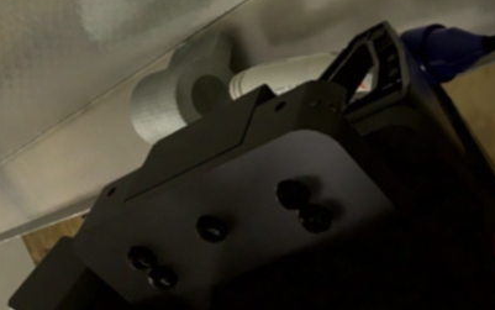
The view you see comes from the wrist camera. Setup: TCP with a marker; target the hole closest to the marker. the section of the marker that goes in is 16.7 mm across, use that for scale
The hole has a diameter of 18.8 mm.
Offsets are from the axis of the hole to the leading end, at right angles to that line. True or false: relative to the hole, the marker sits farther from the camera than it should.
True
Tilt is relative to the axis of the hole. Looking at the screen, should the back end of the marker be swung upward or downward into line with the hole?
upward
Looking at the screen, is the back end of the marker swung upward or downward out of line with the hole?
downward
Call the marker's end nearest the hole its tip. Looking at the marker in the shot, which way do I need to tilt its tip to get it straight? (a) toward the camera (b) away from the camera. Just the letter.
a
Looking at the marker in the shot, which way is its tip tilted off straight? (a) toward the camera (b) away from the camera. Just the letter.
b
